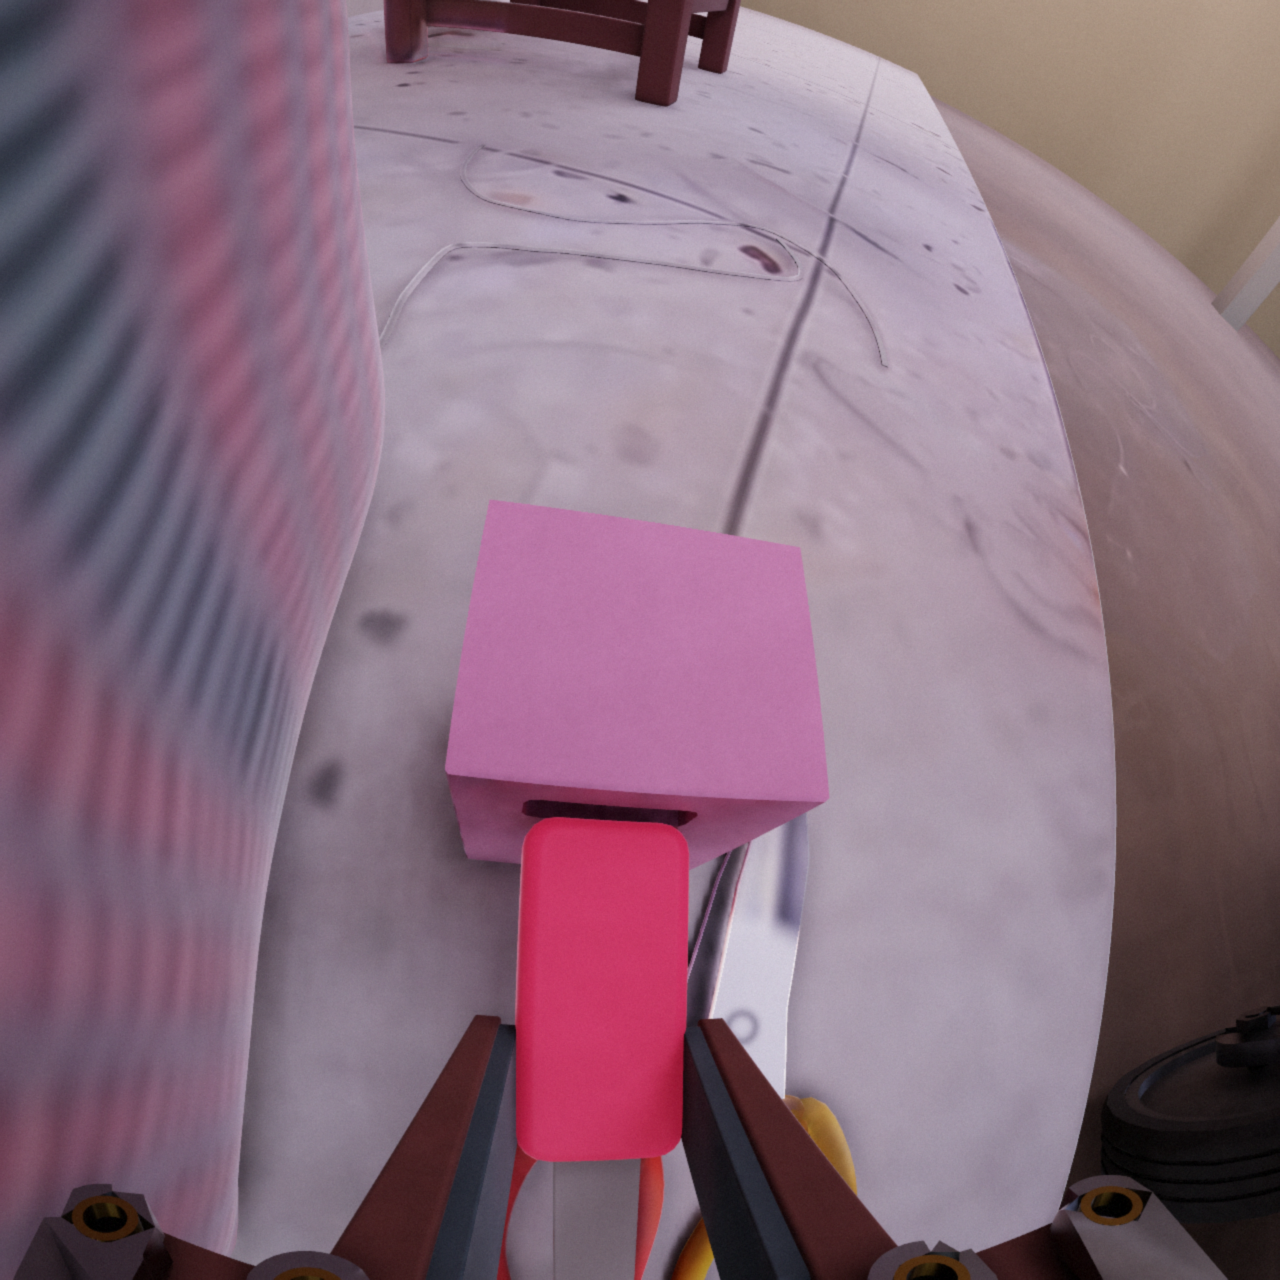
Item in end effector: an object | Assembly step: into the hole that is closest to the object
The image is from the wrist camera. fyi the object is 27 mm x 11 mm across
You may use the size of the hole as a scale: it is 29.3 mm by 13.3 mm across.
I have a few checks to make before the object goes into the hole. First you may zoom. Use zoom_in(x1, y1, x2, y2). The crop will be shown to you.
zoom_in(300, 540, 1040, 1280)
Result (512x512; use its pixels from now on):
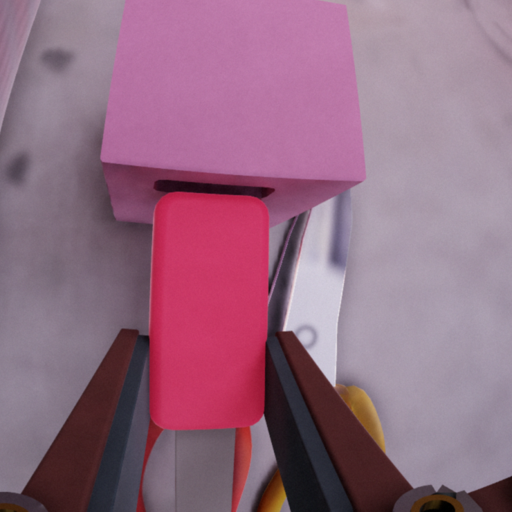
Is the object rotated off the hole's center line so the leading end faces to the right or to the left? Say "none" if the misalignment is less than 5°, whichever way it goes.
none
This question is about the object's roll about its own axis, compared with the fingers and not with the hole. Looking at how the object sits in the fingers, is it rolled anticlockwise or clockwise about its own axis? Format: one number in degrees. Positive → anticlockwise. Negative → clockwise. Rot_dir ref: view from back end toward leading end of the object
-8.7
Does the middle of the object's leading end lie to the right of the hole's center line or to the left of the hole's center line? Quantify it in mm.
left, 0.4 mm
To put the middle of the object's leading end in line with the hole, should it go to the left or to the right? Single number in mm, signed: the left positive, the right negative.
-0.4
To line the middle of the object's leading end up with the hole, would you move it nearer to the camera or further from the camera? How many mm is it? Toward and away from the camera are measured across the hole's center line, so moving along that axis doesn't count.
further, 2.3 mm
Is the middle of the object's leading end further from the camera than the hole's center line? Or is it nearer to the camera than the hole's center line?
nearer
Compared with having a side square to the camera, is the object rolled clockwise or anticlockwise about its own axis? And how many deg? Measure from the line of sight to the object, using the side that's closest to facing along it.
clockwise, 10.5°
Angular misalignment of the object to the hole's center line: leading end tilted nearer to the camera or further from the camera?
nearer
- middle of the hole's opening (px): (213, 190)
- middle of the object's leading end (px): (211, 195)
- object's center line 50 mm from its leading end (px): (206, 395)
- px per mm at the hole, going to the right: 4.1
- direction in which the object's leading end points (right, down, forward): [0.02, -0.92, 0.38]
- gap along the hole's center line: 1.8 mm
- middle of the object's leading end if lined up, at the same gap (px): (213, 197)
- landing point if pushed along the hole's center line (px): (212, 188)
